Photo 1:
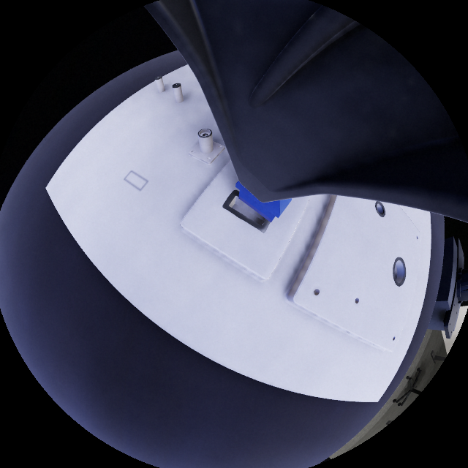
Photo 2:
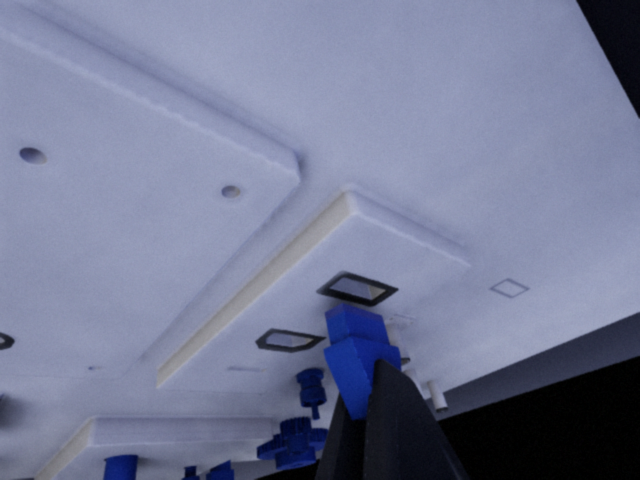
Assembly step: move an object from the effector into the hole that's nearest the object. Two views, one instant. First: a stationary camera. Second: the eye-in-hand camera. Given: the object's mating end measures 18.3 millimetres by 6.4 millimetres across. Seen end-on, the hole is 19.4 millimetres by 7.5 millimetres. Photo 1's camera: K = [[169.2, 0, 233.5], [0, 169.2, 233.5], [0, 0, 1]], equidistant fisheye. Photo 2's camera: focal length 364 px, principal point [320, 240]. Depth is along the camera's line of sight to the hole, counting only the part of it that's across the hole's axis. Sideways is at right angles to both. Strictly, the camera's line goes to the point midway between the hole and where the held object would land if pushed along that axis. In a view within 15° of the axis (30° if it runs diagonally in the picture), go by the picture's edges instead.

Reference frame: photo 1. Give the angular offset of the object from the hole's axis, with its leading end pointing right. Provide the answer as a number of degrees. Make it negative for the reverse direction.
+1
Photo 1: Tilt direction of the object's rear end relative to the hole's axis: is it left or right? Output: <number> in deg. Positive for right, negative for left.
-1
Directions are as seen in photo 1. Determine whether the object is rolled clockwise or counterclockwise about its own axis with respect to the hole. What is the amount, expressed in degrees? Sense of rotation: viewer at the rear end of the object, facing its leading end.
clockwise, 7°
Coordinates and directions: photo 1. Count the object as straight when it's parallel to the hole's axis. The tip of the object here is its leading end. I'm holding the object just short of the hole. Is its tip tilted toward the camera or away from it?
Toward the camera.
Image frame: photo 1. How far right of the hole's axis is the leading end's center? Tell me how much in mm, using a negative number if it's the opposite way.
+3
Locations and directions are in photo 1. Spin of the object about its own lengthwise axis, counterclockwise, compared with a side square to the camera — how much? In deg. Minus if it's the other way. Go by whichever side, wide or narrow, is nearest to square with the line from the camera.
-16
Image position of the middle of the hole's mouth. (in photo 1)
[248, 210]
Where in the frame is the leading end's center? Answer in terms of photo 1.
[258, 205]
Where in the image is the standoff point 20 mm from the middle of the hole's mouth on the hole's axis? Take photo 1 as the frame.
[256, 190]
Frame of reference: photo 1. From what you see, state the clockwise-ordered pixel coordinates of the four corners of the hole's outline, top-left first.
[236, 194], [269, 214], [261, 226], [228, 205]
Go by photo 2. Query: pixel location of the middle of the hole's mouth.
[359, 290]
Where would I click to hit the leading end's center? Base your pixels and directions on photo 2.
[354, 314]
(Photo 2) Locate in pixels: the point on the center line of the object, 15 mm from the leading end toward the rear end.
[367, 368]
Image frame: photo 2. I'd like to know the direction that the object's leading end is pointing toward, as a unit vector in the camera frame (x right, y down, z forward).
[-0.17, -0.81, 0.56]
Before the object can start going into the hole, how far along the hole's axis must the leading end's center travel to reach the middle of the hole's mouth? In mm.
8 mm
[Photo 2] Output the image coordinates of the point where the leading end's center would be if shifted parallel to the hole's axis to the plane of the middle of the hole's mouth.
[348, 290]
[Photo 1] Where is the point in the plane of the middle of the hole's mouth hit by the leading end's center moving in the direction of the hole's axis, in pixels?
[255, 211]
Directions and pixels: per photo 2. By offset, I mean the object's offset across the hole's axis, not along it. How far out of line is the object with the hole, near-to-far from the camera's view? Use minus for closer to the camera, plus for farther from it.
-2 mm
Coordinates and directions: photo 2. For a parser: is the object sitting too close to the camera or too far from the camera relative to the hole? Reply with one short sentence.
It is too close to the camera.
